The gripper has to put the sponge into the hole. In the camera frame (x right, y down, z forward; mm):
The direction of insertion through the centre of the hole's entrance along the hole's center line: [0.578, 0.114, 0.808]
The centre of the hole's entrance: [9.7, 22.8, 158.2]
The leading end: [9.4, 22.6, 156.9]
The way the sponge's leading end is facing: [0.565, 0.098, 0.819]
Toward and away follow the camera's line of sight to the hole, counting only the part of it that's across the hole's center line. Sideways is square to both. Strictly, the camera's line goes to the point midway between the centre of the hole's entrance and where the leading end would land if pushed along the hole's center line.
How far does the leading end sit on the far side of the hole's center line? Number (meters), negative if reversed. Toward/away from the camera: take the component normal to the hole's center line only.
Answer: -0.0005

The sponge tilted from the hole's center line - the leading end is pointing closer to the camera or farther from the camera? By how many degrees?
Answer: farther, 0.9°

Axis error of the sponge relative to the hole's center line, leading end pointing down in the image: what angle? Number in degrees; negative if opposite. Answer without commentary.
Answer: -1.0
